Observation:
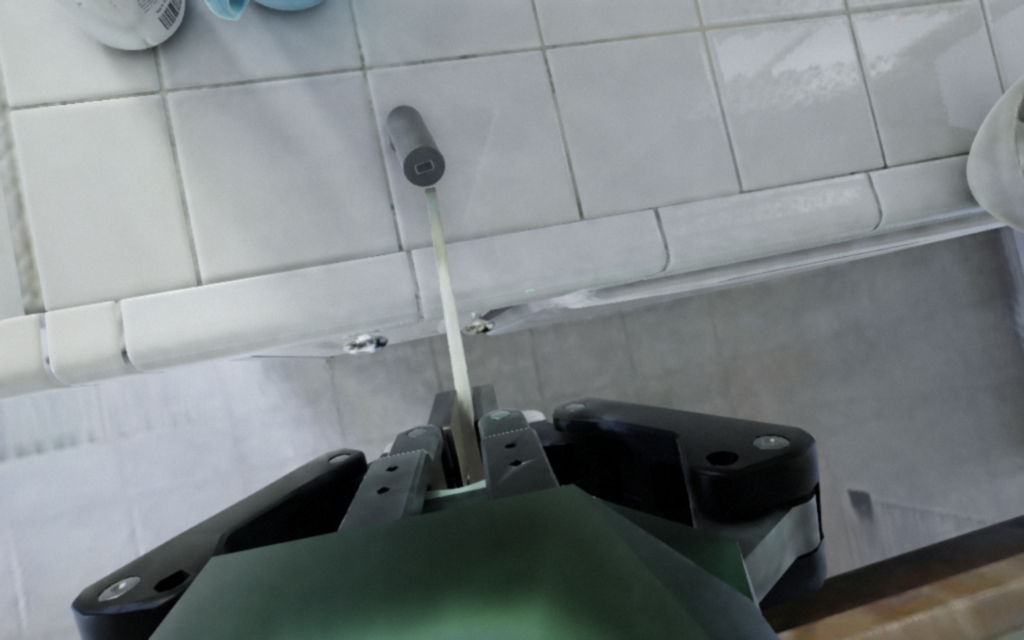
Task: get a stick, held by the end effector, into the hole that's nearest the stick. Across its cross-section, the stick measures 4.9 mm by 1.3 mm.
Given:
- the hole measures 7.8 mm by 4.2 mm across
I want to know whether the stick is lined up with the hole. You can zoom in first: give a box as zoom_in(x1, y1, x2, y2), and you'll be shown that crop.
zoom_in(360, 130, 460, 230)
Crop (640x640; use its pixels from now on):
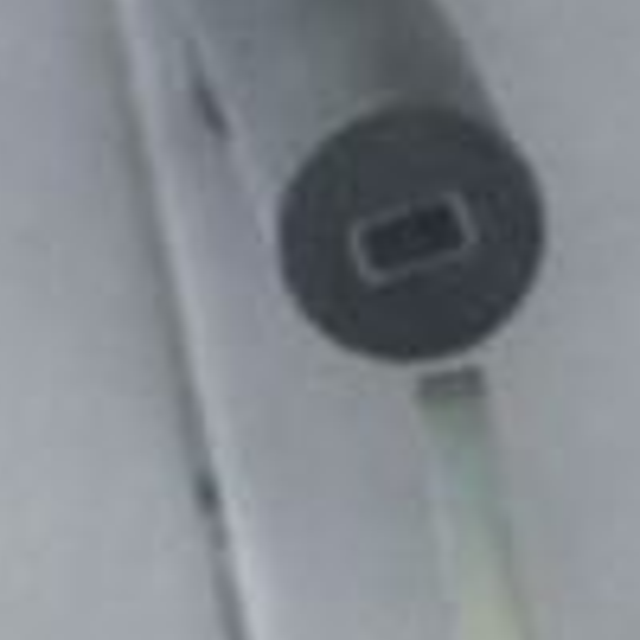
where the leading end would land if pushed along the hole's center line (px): x=438, y=352
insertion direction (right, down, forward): [-0.30, -0.60, 0.74]
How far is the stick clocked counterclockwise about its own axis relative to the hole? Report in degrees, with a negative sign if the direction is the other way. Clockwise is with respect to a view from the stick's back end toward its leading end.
-6.2
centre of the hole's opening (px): x=413, y=238
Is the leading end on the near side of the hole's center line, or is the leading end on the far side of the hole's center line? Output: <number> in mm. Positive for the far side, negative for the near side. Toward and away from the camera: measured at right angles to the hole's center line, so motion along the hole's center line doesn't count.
9.1
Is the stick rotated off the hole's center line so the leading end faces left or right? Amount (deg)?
right, 8.2°
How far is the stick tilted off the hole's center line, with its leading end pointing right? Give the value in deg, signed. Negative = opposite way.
8.2
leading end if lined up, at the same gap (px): x=424, y=262
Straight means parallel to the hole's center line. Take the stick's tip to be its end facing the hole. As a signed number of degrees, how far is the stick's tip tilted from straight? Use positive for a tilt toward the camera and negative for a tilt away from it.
+5.8°
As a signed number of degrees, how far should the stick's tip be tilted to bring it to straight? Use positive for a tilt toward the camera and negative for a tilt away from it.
-5.8°
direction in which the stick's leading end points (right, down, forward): [-0.19, -0.72, 0.66]
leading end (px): x=449, y=377
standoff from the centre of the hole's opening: 4.5 mm
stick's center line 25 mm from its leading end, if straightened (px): x=517, y=531
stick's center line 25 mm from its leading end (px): x=482, y=579
